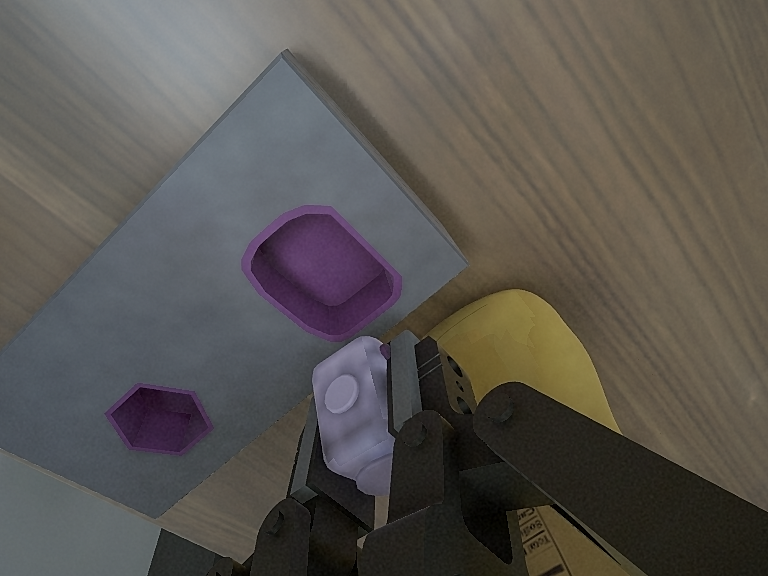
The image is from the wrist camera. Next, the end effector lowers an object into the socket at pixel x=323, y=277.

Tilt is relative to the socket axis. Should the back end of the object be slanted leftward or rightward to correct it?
It should be slanted leftward.

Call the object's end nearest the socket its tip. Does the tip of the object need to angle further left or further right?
Further right

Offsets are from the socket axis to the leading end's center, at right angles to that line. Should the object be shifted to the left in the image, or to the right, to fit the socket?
It should be shifted to the left.

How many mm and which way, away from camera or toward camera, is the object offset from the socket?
24.9 mm away from the camera.

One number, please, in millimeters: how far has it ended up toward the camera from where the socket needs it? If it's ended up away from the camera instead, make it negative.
-24.9 mm

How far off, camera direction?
24.9 mm too far from the camera.

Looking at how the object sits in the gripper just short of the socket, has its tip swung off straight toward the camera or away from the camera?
Its tip has swung 13° toward the camera.

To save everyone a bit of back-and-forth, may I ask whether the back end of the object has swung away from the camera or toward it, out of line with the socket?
Away

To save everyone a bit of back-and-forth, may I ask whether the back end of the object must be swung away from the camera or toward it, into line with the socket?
Toward
